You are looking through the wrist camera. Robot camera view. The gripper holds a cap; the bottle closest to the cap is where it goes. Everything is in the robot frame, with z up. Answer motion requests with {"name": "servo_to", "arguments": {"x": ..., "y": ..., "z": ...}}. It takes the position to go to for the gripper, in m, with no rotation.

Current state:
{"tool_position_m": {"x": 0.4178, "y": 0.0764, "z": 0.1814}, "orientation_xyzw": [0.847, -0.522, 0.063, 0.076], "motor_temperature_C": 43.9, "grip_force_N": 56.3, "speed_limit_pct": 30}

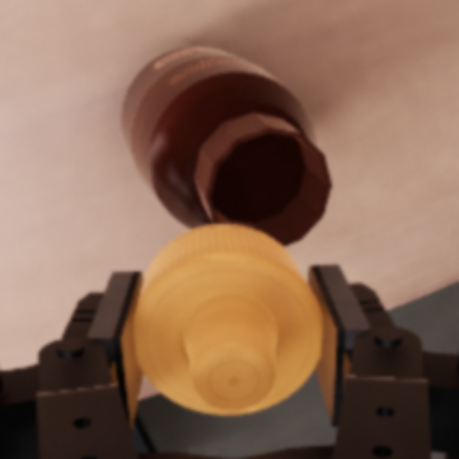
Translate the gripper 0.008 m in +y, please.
{"name": "servo_to", "arguments": {"x": 0.4178, "y": 0.0844, "z": 0.1814}}
